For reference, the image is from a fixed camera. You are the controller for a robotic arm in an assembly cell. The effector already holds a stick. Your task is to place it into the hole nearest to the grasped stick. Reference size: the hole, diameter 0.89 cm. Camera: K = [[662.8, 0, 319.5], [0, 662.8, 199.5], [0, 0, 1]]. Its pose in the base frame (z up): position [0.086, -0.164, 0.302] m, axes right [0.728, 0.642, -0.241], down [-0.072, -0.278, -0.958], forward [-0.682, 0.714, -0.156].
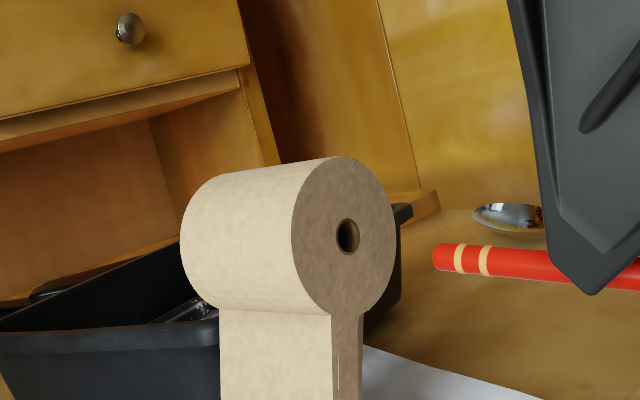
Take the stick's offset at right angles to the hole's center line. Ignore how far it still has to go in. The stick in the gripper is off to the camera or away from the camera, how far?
Away from the camera, 3 mm.
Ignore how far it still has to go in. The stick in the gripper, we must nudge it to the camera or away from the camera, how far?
To the camera, 3 mm.
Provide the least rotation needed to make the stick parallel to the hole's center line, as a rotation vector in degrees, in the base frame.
[0, -6, 0]
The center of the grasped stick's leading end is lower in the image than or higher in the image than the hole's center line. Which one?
Lower
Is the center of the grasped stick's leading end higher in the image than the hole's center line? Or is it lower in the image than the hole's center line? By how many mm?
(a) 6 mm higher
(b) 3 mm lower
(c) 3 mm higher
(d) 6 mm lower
d
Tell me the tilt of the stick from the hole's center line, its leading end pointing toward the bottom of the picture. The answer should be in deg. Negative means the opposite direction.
-5
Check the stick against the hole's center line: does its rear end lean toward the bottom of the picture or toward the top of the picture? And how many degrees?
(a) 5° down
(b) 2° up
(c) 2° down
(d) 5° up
a
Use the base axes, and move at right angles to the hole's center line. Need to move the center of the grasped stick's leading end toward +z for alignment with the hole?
Yes
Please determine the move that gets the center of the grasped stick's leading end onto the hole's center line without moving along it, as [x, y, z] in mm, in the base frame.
[0.0, -0.7, 6.5]
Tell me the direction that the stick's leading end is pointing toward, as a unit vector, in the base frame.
[-1.00, 0.00, 0.10]
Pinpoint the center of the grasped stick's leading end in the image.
(437, 256)
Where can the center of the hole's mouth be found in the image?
(348, 236)
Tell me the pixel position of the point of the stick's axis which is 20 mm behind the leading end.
(510, 262)
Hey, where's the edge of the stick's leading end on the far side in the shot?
(444, 255)
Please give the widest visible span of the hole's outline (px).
32
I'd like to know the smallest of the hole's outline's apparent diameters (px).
21
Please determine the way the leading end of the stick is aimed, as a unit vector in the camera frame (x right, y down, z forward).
[-0.75, -0.02, 0.66]
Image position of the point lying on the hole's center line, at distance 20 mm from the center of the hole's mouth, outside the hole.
(405, 234)
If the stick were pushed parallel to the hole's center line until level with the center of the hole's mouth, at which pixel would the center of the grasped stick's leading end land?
(354, 257)
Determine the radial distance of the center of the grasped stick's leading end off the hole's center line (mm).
7
